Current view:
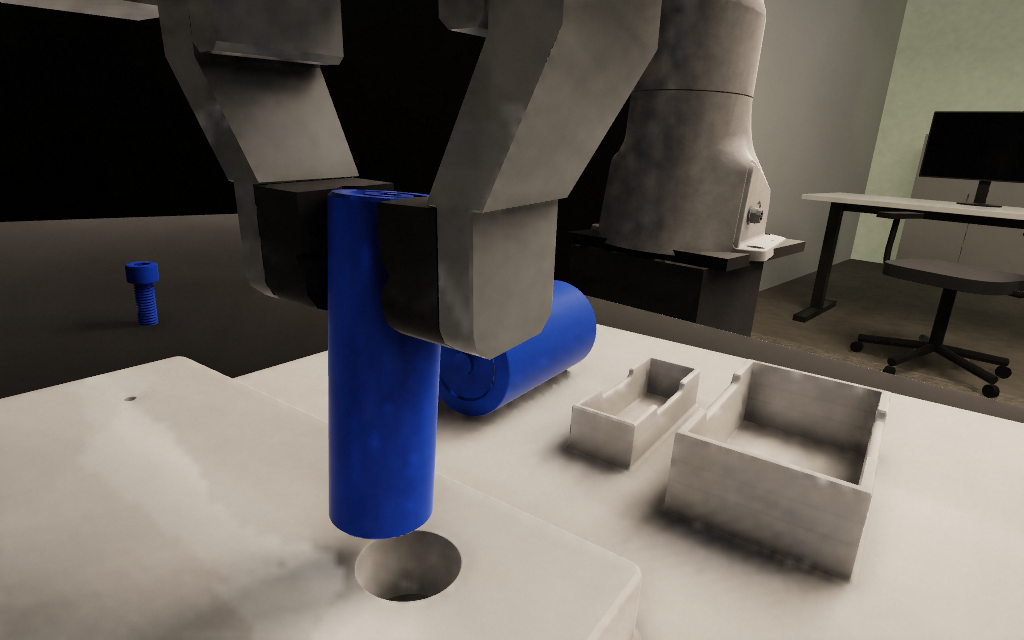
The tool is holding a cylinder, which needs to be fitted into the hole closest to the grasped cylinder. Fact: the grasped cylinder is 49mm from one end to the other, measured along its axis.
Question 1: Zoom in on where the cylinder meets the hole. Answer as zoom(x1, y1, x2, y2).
zoom(120, 140, 620, 640)
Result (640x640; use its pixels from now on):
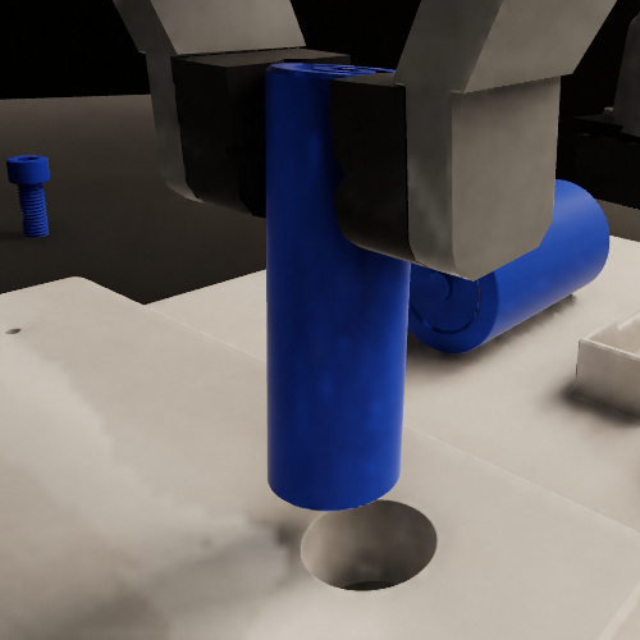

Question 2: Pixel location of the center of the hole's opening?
[370, 540]

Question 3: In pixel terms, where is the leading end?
[335, 473]

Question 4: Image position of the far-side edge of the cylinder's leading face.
[336, 439]

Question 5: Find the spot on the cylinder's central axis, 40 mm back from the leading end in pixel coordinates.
[342, 154]

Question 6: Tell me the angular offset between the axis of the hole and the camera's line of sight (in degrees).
51°

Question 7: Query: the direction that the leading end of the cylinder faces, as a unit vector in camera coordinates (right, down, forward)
[-0.08, 0.96, 0.26]

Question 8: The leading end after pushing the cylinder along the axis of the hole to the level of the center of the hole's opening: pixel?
[335, 536]

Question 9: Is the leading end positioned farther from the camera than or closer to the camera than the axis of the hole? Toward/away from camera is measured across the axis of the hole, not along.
farther

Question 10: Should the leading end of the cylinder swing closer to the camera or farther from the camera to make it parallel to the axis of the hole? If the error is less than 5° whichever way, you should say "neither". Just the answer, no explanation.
neither

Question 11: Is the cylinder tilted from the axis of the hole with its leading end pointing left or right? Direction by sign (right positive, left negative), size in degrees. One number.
-1
